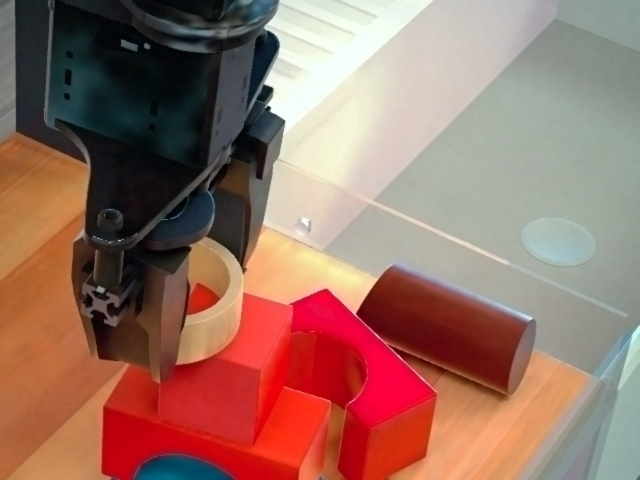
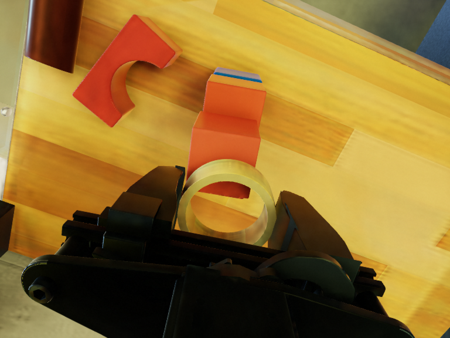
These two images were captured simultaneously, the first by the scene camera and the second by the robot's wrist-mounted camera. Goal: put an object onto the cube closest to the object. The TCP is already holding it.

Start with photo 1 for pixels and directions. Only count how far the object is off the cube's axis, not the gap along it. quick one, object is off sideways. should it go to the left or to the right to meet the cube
to the right
